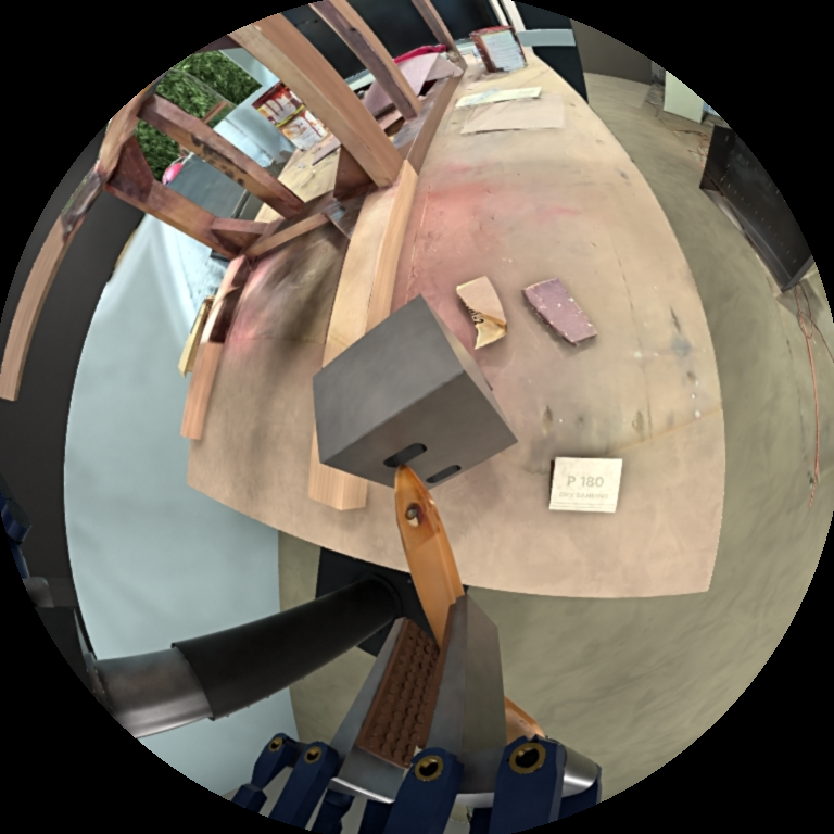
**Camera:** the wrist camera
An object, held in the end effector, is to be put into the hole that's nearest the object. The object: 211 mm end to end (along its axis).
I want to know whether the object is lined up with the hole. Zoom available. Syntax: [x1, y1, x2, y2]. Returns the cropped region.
[280, 430, 480, 630]
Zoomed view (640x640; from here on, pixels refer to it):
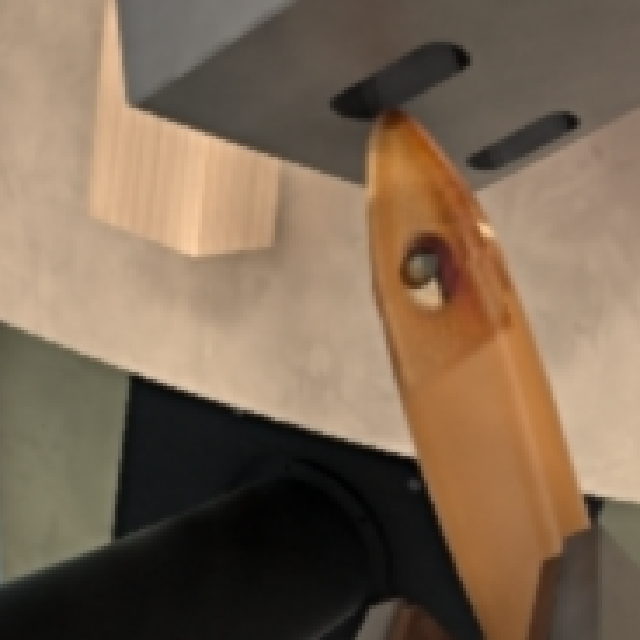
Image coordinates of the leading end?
(389, 111)
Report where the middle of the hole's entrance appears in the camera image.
(400, 83)
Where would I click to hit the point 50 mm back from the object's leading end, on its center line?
(472, 387)
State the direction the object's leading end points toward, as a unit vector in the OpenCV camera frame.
[-0.25, -0.63, 0.73]
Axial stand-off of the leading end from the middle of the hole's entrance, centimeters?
0.17 cm
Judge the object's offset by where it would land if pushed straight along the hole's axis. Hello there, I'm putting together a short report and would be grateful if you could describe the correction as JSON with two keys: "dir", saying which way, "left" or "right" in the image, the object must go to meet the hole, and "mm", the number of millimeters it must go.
{"dir": "right", "mm": 2.9}
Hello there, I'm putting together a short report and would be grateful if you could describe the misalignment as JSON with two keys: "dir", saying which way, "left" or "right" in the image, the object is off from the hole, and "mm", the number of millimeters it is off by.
{"dir": "left", "mm": 2.9}
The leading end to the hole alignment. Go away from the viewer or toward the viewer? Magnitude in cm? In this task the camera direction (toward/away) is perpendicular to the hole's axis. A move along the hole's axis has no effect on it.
toward, 0.51 cm
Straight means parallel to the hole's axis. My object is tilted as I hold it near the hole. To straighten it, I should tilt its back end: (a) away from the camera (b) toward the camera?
a
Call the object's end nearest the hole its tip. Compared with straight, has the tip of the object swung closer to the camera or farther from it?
farther
